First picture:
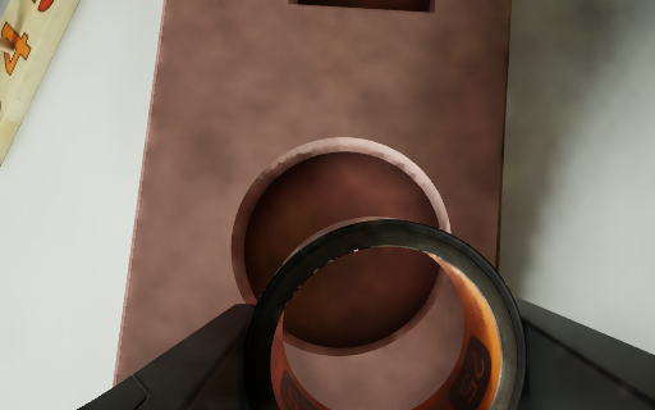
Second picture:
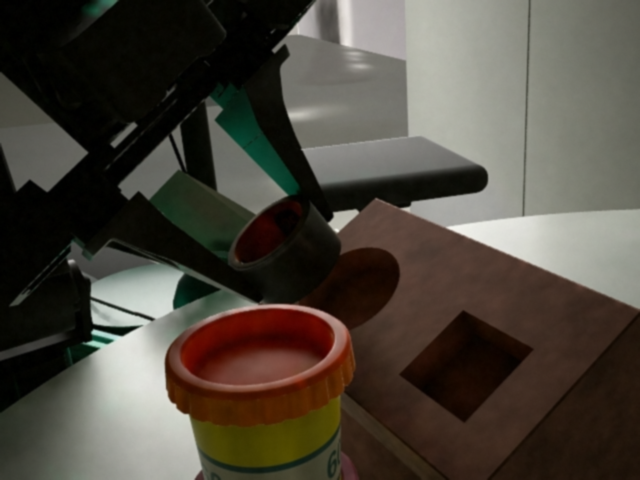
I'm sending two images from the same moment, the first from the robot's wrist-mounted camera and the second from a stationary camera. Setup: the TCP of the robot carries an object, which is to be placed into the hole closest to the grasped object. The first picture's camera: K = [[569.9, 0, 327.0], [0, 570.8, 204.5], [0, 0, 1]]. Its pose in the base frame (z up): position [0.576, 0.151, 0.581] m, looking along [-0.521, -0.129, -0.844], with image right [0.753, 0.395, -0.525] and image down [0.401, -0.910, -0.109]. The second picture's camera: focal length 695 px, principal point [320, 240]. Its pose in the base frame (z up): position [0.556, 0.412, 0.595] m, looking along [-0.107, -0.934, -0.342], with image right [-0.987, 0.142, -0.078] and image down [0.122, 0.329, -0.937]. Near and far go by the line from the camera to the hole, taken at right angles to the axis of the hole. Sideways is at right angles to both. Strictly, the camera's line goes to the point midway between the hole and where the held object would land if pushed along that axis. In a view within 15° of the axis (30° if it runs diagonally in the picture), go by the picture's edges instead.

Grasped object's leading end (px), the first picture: [373, 327]
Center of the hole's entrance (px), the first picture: [340, 244]
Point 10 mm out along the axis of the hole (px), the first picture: [338, 241]
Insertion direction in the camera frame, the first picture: [0.05, 0.13, 0.99]
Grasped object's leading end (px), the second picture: [300, 269]
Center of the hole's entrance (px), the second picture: [347, 288]
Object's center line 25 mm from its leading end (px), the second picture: [267, 232]
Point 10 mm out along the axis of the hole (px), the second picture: [338, 274]
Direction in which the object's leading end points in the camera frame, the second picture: [0.57, 0.67, 0.47]
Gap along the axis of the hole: 13.4 mm
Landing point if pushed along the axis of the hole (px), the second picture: [313, 288]
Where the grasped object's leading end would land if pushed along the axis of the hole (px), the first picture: [372, 322]
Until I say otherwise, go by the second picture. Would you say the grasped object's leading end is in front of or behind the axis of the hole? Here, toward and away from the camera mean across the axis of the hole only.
Behind
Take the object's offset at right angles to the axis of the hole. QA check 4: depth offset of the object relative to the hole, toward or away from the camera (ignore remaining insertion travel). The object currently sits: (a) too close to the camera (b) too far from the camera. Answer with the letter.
b
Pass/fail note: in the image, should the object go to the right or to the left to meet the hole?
To the right
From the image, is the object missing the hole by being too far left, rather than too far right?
Yes
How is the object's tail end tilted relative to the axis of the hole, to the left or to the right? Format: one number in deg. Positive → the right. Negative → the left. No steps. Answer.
-6
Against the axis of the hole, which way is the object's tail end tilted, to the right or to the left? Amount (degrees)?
Left, 6°
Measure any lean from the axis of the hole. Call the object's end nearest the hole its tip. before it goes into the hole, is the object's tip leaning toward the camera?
yes
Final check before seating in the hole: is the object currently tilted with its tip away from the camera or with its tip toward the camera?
It is tilted with its tip 6° toward the camera.
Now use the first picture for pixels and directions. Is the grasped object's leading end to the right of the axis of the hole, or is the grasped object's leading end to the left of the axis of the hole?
Right
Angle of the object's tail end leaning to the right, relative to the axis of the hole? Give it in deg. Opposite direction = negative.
4
